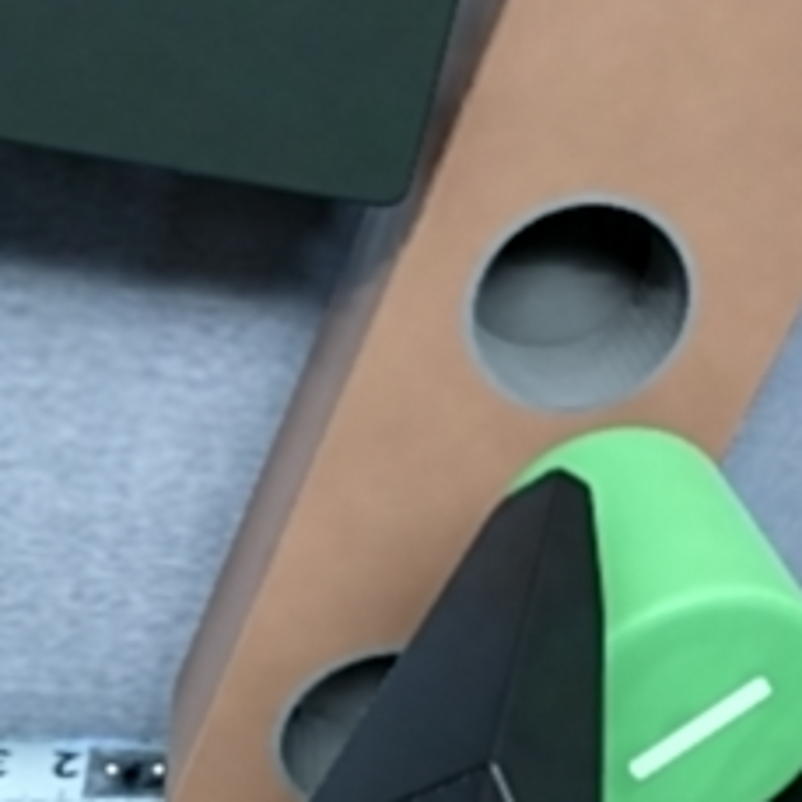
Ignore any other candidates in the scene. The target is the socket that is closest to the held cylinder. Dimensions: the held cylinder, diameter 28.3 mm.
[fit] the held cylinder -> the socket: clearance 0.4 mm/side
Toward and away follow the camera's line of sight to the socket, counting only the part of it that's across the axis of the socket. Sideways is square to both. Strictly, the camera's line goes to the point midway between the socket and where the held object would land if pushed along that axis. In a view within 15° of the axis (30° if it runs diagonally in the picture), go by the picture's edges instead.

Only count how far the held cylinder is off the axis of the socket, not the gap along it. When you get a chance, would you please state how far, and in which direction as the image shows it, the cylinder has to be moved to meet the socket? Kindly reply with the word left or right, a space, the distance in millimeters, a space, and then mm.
right 10.0 mm
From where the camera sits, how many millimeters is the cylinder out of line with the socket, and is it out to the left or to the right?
10.0 mm, to the left
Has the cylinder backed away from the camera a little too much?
Yes
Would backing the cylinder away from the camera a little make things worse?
Yes
